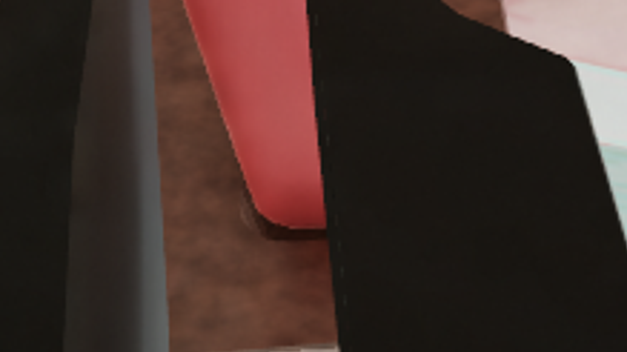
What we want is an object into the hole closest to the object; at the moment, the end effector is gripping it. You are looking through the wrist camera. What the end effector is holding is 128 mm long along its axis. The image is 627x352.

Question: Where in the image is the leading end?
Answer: [325, 218]
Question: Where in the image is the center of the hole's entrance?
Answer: [323, 194]
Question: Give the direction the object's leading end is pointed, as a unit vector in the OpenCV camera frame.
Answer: [0.15, 0.60, 0.79]
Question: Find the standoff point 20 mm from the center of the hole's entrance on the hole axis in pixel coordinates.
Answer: [295, 107]
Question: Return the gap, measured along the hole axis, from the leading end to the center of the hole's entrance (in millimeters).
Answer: 1.5 mm
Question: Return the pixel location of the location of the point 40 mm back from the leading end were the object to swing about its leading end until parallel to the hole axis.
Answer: [260, 21]
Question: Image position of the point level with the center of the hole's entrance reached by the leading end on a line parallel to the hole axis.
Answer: [327, 224]
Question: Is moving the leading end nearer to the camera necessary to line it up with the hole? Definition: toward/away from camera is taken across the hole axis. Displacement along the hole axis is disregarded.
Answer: No
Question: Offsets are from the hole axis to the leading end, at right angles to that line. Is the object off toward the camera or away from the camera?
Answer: toward the camera
